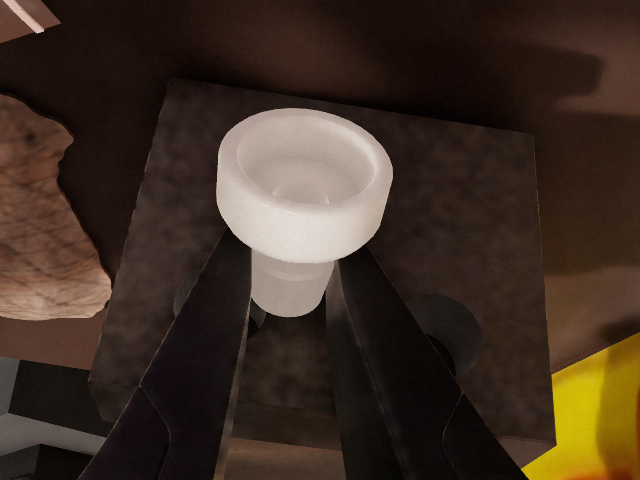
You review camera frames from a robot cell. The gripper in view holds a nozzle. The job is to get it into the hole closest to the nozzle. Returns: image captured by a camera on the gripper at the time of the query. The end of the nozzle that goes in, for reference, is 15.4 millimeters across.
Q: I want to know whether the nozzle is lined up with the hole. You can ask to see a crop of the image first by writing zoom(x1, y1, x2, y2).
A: zoom(110, 140, 450, 480)
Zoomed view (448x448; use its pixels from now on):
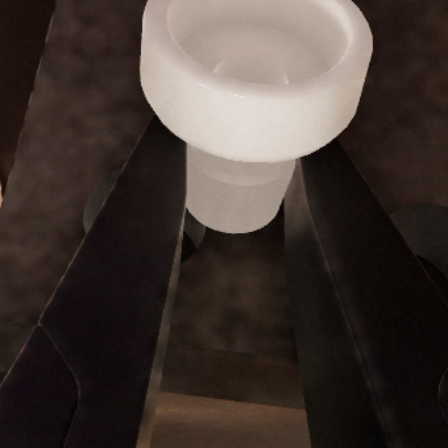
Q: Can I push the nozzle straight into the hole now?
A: Not yet. Tilt the nozzle's back end 16° toward the viewer, pivoting on its leading end. Shift the nozzle 10.8 mm to the left and 1.4 mm away from the viewer. Then guide it straight in.
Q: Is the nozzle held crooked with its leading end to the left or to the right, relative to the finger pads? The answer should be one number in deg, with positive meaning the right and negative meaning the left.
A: -1
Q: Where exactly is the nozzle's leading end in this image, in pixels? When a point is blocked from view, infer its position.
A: (231, 199)
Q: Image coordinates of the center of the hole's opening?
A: (145, 216)
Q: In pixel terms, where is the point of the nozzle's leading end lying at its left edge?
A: (182, 194)
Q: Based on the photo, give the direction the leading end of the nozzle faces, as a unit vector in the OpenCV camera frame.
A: [-0.14, 0.72, 0.68]
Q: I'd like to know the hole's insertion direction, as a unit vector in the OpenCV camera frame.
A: [-0.13, 0.51, 0.85]
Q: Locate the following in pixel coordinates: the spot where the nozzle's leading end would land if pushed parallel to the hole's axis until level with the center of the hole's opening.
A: (224, 234)
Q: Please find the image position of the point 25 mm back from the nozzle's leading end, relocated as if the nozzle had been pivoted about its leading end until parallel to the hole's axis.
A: (252, 92)
